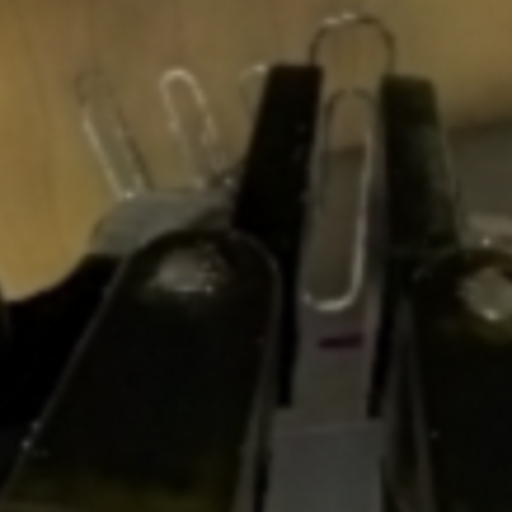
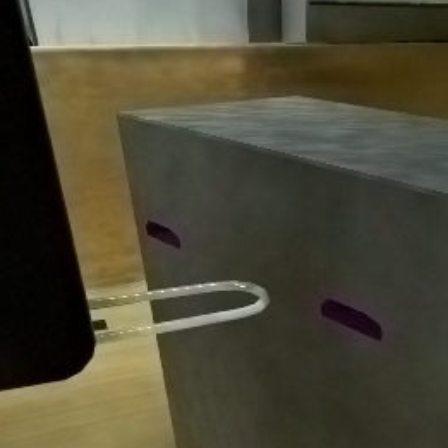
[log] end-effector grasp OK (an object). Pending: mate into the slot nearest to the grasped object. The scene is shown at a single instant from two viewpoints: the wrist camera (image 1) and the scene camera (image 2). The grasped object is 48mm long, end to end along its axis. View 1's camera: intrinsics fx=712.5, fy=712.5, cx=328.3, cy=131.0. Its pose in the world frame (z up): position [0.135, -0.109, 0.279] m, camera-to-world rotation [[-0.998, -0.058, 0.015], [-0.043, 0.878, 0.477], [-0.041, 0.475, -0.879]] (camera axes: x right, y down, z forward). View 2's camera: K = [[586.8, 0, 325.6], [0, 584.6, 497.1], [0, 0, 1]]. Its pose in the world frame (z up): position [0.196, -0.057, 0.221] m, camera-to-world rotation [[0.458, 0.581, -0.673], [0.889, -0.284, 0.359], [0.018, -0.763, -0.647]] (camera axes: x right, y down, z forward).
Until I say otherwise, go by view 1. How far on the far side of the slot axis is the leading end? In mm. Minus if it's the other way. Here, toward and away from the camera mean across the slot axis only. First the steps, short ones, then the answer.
View 1: leading end at (324, 308), slot at (350, 341)
View 2: leading end at (267, 292), slot at (350, 317)
Let g be the gap along the axis, d the offset away from view 1's camera, and s the offset to the right in view 1
s ≈ -2.5 mm
In view 1 it looks 5.7 mm out along the axis: 0.73 g + 0.69 d + 0.01 s = 5.7
In view 2 it looks -5.7 mm across the axis (down is positive): 0.95 d - 0.31 s = -5.7
Solving: g = 14.3 mm, d = -6.8 mm
=> -6.8
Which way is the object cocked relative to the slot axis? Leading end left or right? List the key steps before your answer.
Leading end at (324, 308)
30 mm back along its center line: (341, 139)
If it were straight, that would be at (274, 143)
The difference has a component of 64.7 px right
At about 7.41 px/mm, that's 64.7 / 7.41 = 8.7 mm
Its rear end leans asin(8.7 / 30) = 17° that way, so its leading end points left
=> Left
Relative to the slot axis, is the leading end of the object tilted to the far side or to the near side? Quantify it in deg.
Far side, 4°
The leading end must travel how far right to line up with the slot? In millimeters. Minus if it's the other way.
2.5
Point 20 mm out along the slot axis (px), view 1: (324, 250)
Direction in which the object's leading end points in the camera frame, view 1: [-0.08, 0.88, 0.48]
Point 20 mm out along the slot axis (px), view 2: (226, 363)
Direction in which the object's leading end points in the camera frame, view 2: [0.90, -0.27, 0.34]
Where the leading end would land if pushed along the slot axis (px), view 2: (358, 264)
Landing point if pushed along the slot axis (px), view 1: (344, 374)
